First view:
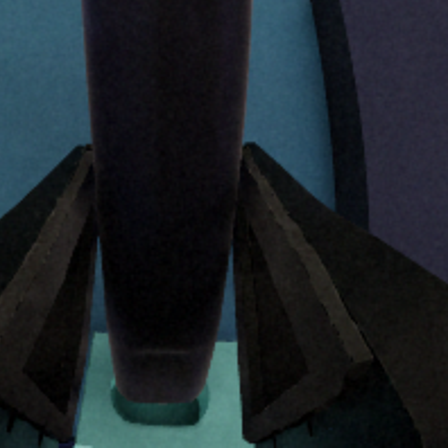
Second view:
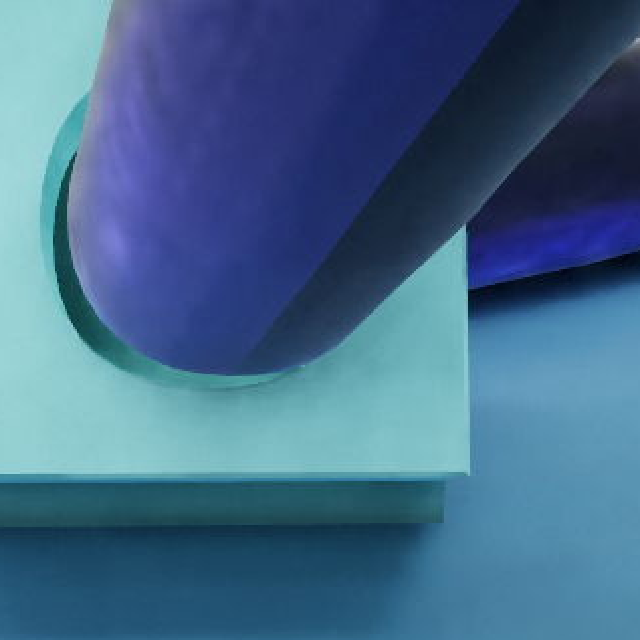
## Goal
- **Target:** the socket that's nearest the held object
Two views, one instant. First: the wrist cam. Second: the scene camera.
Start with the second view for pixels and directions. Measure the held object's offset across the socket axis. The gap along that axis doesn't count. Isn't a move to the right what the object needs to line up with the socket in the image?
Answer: No
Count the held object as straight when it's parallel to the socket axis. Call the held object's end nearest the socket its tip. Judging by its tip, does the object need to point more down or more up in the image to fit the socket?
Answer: up
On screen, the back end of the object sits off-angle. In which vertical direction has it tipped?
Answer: Up
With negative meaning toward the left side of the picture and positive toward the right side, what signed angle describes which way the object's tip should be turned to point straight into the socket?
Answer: +9°
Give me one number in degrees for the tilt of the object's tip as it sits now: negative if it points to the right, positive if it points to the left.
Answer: +9°
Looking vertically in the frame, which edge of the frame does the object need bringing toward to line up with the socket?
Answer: The top edge
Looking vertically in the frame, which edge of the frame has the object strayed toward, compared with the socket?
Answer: The bottom edge
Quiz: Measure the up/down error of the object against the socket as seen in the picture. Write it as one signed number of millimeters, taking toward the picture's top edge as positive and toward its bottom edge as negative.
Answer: -2.4 mm
